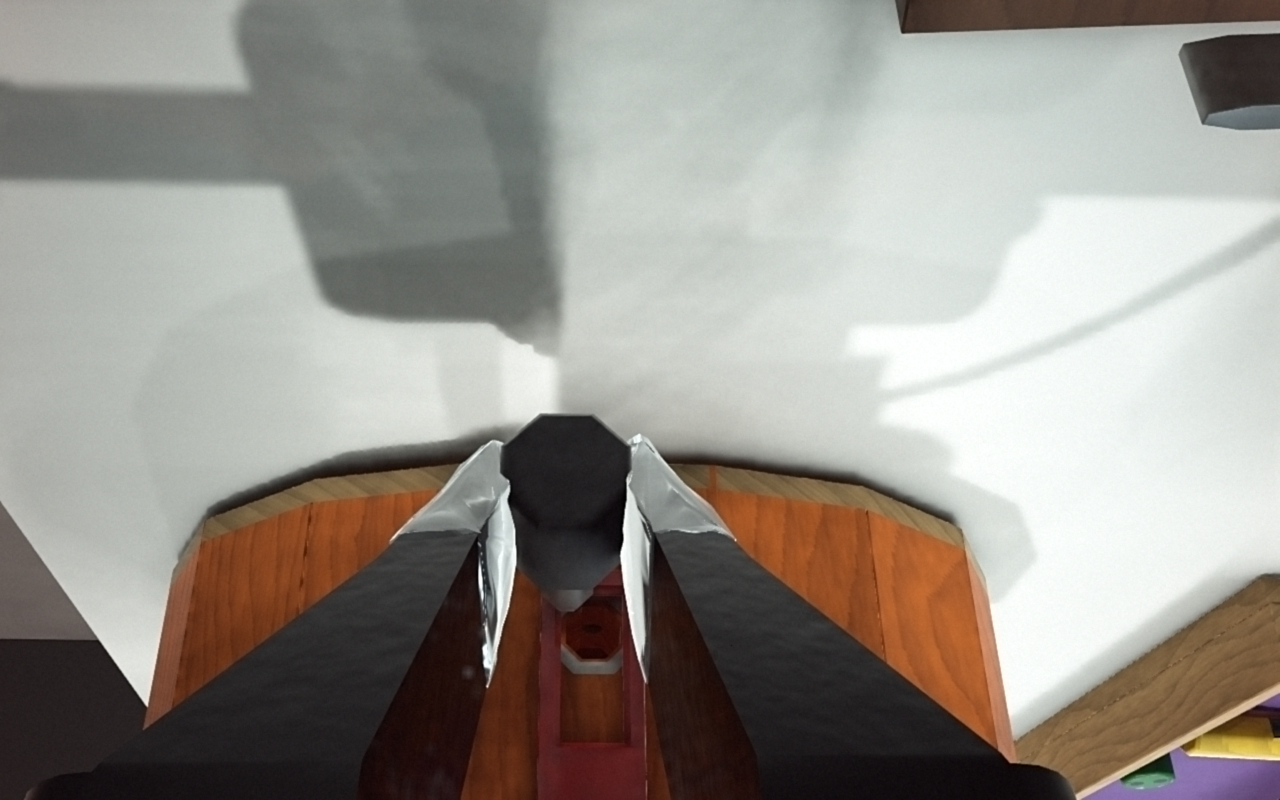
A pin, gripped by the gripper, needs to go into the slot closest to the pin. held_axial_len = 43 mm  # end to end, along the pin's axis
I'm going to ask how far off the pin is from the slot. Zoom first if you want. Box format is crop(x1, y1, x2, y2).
crop(320, 360, 760, 800)
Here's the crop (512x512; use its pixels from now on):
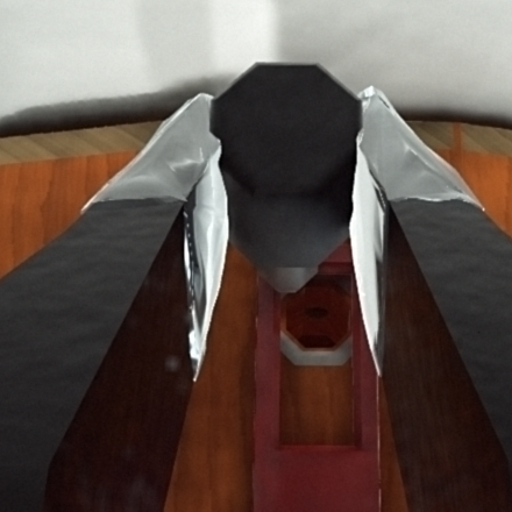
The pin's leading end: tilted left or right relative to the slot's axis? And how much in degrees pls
0°
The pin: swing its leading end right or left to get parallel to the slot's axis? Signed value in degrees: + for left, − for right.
0
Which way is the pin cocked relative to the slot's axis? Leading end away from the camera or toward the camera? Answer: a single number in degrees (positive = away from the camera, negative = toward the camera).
1
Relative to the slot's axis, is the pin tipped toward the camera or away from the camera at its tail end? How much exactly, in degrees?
toward, 1°
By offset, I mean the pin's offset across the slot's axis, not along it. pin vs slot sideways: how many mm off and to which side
4 mm, left
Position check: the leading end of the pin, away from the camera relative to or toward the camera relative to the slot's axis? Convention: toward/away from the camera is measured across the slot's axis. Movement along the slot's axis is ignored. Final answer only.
away
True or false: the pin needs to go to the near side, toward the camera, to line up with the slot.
True
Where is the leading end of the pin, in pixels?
(287, 275)
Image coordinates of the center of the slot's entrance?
(317, 354)
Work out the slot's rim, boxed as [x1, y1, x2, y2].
[277, 267, 357, 446]
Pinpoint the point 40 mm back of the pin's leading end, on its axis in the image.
(286, 134)
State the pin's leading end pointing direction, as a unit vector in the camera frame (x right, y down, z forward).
[-0.04, 0.52, 0.85]
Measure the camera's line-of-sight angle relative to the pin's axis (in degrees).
23°
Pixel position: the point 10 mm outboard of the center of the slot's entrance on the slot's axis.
(319, 325)
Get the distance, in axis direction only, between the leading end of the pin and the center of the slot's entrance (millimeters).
2 mm
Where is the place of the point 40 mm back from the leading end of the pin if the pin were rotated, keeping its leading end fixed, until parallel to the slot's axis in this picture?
(289, 130)
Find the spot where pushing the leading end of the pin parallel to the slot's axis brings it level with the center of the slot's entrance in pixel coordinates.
(287, 280)
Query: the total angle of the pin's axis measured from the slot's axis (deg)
1°
